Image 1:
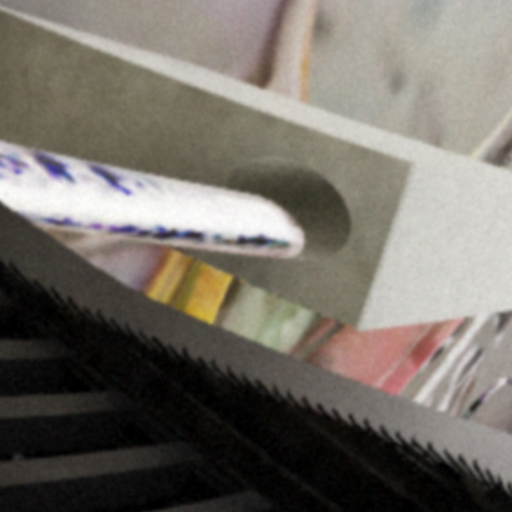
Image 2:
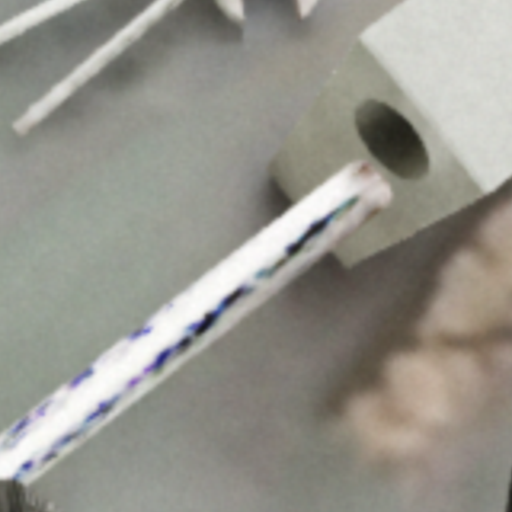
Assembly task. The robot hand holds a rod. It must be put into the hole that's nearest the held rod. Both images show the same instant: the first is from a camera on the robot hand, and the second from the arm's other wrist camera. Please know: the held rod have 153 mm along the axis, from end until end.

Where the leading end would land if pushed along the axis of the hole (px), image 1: (283, 227)

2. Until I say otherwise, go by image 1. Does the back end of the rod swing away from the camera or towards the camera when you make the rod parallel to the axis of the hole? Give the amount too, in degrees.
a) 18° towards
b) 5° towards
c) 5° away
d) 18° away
b

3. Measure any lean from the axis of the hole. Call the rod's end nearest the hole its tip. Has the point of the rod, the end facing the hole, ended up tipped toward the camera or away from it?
Toward the camera
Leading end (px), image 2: (374, 180)
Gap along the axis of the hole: 4.7 mm
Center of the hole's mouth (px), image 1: (287, 207)

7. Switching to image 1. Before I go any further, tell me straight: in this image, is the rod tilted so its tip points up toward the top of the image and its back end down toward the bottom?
No
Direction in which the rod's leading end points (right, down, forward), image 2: [0.79, -0.61, -0.12]
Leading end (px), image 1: (264, 226)
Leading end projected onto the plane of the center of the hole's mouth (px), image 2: (404, 156)
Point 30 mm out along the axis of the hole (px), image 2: (187, 301)
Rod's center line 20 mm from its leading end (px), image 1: (157, 208)
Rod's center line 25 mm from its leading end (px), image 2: (200, 314)
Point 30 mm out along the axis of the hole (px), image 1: (146, 192)
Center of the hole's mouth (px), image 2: (390, 140)
